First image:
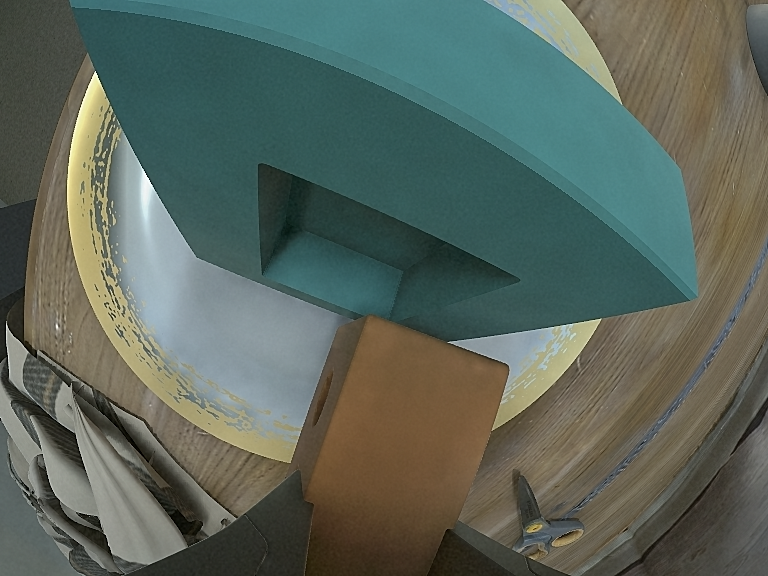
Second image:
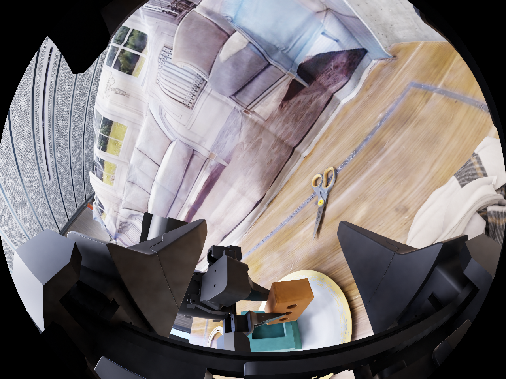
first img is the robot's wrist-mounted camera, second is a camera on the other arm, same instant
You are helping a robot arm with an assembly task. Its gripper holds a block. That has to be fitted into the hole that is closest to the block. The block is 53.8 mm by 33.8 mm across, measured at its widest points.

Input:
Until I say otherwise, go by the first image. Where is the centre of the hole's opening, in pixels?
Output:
[348, 276]
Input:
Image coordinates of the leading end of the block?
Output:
[407, 342]
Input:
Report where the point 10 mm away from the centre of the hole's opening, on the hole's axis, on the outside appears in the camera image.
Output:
[332, 324]
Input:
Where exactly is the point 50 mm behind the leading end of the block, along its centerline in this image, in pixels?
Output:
[348, 507]
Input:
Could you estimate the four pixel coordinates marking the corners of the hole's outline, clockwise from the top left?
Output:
[257, 160], [523, 280], [387, 324], [261, 275]
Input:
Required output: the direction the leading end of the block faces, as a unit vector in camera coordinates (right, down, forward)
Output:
[0.32, -0.92, 0.23]
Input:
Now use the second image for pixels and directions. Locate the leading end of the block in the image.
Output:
[280, 314]
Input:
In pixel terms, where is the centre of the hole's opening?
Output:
[268, 328]
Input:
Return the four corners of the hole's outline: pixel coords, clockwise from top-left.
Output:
[251, 319], [283, 317], [286, 336], [252, 339]
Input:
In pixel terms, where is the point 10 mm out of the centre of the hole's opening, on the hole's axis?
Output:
[268, 326]
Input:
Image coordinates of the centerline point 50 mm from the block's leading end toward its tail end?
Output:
[286, 304]
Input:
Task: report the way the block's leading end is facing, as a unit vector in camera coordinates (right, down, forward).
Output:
[-0.07, 0.87, 0.49]
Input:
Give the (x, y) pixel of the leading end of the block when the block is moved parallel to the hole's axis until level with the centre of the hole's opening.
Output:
[279, 315]
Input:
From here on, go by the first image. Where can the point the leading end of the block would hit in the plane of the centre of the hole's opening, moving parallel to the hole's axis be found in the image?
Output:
[411, 328]
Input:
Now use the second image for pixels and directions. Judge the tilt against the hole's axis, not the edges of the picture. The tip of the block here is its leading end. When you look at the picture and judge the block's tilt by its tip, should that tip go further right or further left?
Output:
The tip should go further right.
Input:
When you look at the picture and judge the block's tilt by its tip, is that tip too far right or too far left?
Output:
The tip is too far left.
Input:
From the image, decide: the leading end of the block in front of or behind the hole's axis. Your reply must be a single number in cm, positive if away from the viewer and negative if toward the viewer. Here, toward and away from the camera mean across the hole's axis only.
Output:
3.05
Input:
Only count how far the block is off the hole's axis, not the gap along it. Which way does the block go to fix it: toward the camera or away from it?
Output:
Toward the camera, 30.5 mm.
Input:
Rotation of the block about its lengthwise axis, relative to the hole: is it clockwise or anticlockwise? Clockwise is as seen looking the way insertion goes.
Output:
anticlockwise
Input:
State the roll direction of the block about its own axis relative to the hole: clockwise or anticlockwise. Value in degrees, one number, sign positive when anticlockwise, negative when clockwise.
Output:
4
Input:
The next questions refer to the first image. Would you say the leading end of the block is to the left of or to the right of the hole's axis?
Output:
right
